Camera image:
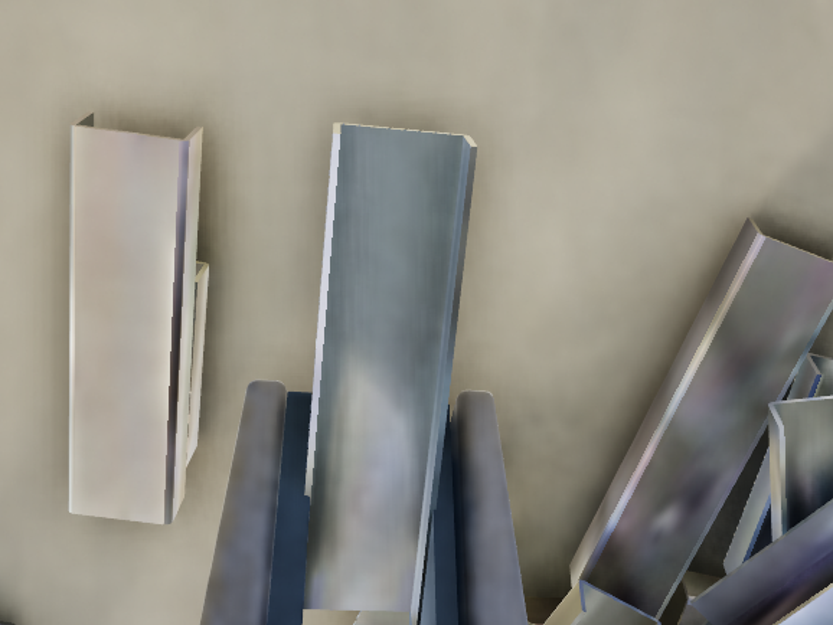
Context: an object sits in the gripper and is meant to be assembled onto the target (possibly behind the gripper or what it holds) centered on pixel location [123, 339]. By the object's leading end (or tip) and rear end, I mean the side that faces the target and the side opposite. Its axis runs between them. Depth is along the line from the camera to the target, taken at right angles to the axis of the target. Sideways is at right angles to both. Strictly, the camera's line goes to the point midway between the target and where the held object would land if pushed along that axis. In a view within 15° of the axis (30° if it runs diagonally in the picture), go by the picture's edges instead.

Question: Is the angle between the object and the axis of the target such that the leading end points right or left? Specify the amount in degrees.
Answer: left, 5 deg
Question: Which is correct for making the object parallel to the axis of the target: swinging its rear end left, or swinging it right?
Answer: left
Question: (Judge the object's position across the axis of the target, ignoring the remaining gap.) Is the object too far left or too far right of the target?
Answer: right
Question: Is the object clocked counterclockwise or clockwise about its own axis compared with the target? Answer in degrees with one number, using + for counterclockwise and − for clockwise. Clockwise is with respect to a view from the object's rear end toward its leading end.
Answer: 1
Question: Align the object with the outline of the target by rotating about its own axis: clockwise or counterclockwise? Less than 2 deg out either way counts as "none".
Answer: none
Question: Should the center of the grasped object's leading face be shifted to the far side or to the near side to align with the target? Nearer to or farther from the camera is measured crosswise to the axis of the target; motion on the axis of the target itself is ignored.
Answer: far side
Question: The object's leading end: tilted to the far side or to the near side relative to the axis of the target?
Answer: far side
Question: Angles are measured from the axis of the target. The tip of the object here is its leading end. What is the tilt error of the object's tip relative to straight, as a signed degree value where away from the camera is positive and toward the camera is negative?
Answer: +8°
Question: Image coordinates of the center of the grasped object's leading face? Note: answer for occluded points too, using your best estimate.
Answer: (377, 382)
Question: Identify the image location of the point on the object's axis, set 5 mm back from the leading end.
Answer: (379, 402)
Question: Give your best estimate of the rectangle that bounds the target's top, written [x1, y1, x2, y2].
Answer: [65, 123, 190, 526]
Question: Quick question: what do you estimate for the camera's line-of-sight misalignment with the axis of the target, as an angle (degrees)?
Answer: 31 deg
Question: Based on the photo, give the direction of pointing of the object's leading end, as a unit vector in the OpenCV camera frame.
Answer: [-0.14, -0.27, 0.95]
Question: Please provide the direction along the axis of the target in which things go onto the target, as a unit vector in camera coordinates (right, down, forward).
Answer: [0.00, -0.36, 0.93]
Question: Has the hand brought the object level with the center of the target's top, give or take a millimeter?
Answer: no
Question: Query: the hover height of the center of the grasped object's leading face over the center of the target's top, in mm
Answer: 16 mm
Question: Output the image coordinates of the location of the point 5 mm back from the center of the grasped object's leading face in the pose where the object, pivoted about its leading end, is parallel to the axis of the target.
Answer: (372, 407)
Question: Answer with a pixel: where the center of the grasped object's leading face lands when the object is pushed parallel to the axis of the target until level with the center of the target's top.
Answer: (391, 314)
